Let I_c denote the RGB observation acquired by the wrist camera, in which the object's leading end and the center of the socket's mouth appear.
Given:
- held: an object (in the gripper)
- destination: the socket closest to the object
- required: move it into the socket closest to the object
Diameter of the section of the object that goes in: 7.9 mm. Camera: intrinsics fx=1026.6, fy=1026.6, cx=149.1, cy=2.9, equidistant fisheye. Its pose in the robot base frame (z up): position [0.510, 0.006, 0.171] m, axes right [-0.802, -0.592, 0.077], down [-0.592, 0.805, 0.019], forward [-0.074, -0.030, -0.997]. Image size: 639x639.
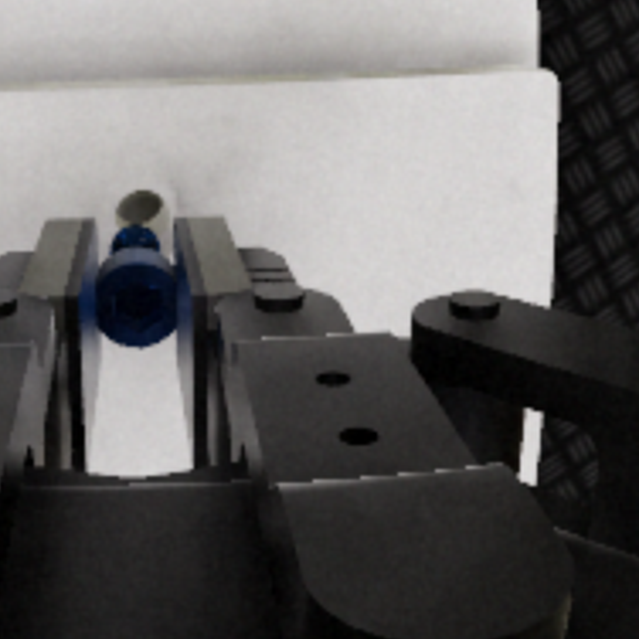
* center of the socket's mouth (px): (142, 216)
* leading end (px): (135, 247)
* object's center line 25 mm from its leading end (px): (137, 299)
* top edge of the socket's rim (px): (142, 190)
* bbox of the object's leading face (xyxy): [110, 223, 160, 271]
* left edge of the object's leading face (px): (110, 247)
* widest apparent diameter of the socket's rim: 54 px
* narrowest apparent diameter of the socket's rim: 51 px
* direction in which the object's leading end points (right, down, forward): [-0.02, -0.05, 1.00]
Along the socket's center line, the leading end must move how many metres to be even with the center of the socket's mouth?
Can't tell exactly when looking along the axis: roughly 0.0060 to 0.0240 m. A look from the side would settle it.
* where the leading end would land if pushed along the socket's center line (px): (131, 234)
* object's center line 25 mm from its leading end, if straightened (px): (147, 293)
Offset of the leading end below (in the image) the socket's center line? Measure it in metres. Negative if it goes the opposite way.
+0.0030
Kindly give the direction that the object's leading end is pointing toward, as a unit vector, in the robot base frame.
[-0.02, -0.06, -1.00]
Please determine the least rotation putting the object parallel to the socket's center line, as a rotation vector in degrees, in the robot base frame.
[3, -1, 0]
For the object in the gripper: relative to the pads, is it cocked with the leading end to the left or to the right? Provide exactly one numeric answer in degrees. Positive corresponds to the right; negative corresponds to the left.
-1
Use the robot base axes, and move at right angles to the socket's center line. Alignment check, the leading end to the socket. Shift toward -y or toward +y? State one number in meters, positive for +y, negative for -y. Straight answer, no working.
-0.0035
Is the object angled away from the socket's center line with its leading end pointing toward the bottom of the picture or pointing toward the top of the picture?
up
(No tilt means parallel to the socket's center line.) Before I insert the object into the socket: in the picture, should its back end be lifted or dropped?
Lifted
